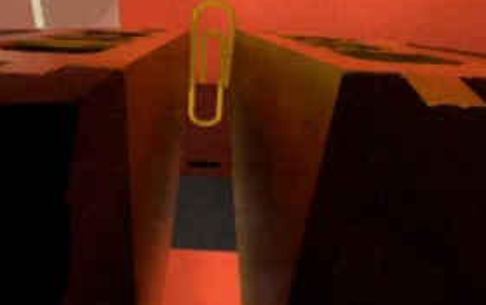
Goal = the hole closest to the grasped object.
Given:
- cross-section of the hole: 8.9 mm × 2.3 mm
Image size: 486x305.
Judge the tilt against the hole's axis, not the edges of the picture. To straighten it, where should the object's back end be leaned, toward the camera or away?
It should be leaned away from the camera.
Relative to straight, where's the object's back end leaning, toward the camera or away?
It's leaning toward the camera.
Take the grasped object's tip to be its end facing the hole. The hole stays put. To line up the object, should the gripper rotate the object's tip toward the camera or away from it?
Rotate the tip 10° toward the camera.
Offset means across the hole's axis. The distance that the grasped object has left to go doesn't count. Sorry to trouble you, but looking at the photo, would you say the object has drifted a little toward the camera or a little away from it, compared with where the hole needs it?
toward
